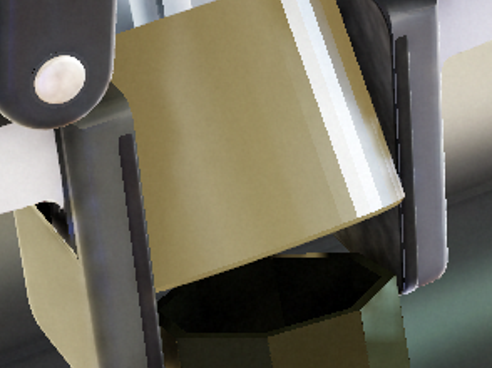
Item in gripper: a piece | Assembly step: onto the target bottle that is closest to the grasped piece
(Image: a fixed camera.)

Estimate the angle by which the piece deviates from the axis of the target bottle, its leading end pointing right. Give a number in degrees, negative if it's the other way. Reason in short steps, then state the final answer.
Leading end at (263, 250)
20 mm back along its center line: (198, 70)
If it were straight, that would be at (230, 67)
The difference has a component of 32.5 px left
At about 9.74 px/mm, that's 32.5 / 9.74 = 3.3 mm
Its top leans asin(3.3 / 20) = 9° that way, so its leading end points right
Answer: 9
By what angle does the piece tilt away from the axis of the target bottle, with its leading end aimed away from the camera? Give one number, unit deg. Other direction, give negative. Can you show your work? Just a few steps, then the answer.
If it were straight, the piece would be seen about 72° from end-on
It's seen about 87° from end-on
Its top leans 87 - 72 = 15° farther from the camera, so its leading end points closer to the camera
Answer: -15
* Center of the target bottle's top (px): (270, 293)
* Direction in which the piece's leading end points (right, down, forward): [0.32, 0.94, 0.10]
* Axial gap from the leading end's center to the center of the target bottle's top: 4.6 mm
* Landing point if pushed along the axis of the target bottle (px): (270, 290)
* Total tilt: 18 degrees
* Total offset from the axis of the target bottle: 0.8 mm
